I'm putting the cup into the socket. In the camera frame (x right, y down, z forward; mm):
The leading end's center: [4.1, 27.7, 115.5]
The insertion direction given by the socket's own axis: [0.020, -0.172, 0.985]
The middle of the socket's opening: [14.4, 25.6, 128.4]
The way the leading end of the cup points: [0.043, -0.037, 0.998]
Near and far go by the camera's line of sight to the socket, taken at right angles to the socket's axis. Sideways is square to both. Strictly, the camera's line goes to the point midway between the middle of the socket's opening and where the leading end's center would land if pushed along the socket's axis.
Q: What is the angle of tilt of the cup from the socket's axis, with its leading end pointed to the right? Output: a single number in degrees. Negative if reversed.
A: 0

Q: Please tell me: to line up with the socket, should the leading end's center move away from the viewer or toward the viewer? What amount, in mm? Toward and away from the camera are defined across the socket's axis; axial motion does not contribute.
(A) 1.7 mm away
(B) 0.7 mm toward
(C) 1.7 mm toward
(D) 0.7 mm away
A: A

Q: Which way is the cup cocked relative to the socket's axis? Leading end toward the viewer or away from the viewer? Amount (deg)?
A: 8 degrees away

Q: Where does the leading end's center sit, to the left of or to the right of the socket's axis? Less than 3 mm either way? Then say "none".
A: Left
